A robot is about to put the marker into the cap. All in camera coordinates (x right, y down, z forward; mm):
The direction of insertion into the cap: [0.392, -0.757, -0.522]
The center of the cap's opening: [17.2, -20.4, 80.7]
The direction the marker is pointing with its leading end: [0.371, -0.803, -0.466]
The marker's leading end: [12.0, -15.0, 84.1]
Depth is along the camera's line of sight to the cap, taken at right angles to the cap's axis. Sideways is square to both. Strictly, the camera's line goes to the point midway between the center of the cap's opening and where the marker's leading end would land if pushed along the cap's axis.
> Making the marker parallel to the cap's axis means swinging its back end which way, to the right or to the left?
Left
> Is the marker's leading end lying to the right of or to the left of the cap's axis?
Left
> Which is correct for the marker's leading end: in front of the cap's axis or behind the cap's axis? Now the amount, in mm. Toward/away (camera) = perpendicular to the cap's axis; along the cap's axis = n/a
1.0 mm in front
